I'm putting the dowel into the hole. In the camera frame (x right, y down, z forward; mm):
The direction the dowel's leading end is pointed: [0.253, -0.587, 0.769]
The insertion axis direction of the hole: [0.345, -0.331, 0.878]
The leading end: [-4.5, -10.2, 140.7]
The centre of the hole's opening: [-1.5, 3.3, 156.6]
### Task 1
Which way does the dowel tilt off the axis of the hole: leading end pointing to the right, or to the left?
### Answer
Left
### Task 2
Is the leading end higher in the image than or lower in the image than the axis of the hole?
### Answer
Higher
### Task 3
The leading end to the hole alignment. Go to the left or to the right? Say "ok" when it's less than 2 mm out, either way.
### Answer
ok
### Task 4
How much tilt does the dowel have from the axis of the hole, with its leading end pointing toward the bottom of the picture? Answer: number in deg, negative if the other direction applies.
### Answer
-16
